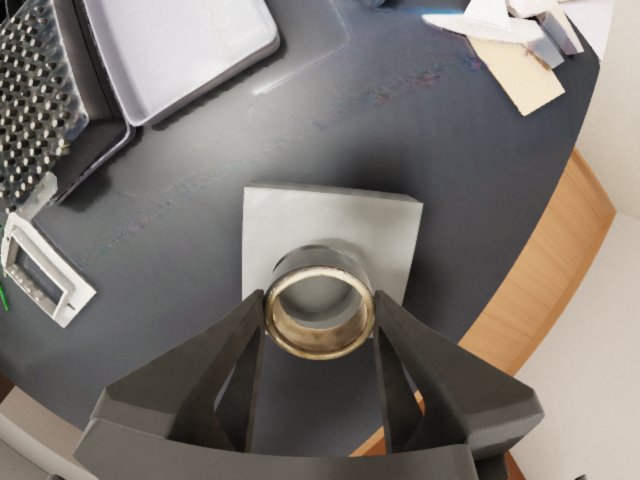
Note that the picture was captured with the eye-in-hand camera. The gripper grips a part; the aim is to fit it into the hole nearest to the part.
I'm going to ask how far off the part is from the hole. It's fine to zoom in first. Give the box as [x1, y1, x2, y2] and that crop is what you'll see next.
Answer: [220, 160, 410, 350]
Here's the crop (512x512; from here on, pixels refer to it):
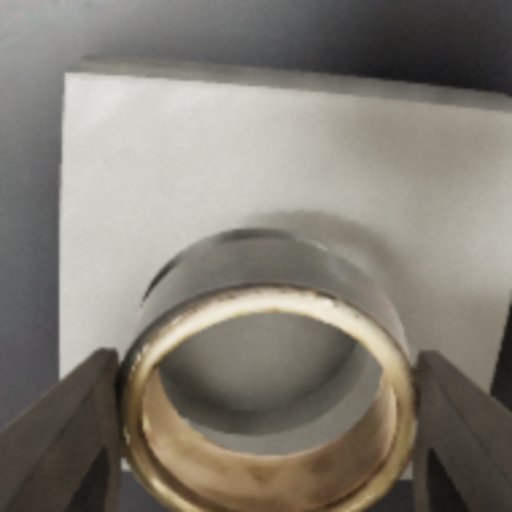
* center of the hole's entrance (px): (255, 338)
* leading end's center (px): (268, 367)
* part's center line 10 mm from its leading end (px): (268, 400)
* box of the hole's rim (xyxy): [136, 227, 372, 435]
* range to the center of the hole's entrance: 16.1 cm
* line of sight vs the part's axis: 30°
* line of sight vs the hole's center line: 28°
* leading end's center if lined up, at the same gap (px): (267, 416)
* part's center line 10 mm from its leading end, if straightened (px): (274, 399)
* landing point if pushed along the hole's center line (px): (256, 294)
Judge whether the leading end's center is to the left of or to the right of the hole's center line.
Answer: right
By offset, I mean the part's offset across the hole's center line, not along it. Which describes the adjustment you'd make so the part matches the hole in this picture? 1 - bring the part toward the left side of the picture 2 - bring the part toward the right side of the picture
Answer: 1
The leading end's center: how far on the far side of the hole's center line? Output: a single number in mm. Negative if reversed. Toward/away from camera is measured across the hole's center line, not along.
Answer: -10
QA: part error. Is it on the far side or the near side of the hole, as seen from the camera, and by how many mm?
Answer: Near side, 10 mm
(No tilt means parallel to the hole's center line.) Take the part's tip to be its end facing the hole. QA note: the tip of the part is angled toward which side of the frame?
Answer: Right
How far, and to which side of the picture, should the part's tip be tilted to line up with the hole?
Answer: 5° to the left
